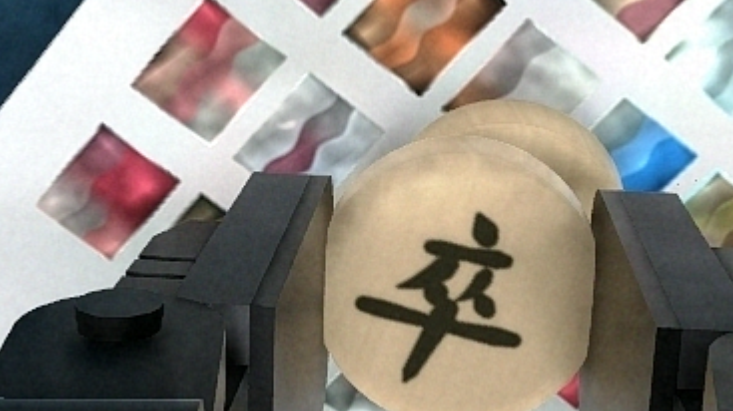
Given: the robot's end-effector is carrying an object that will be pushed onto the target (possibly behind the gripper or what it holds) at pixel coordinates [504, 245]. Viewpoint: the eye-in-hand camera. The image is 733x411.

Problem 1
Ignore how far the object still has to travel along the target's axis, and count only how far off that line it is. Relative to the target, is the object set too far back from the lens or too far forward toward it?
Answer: Too far forward toward the lens, 4.2 mm.

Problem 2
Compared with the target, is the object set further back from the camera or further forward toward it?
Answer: Further forward

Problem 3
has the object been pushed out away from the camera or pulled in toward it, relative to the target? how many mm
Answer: pulled in toward the camera, 4.2 mm

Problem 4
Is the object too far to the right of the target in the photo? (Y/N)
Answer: N

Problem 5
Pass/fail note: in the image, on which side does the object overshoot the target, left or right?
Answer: Left

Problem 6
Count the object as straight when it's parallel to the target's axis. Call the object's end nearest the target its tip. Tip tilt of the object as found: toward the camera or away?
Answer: As found, the tip is tilted 10° away from the camera.

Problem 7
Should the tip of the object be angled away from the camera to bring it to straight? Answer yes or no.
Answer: no
